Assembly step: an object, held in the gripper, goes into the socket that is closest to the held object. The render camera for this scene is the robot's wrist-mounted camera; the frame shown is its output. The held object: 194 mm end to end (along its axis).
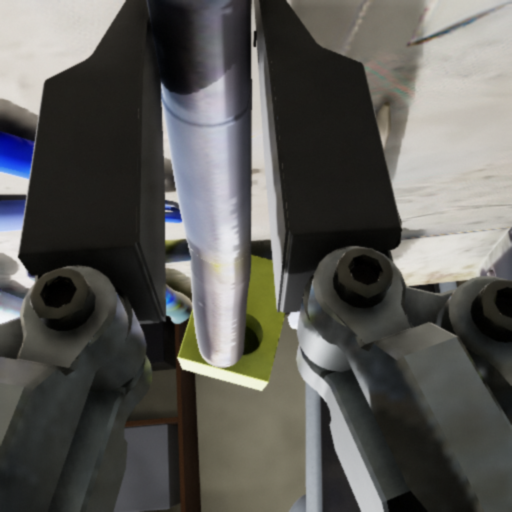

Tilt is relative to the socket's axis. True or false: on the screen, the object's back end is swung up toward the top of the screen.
True
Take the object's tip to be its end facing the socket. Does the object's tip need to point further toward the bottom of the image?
No
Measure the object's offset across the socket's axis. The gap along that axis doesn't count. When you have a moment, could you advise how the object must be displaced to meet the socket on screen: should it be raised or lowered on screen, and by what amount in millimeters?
Raised, 9.4 mm
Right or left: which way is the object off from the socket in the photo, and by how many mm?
Left, 8.2 mm
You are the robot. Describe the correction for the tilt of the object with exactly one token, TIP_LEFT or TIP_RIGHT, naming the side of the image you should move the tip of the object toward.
TIP_LEFT
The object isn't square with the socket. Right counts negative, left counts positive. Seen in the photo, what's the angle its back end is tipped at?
2°
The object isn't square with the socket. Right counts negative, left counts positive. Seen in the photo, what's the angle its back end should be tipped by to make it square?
-2°
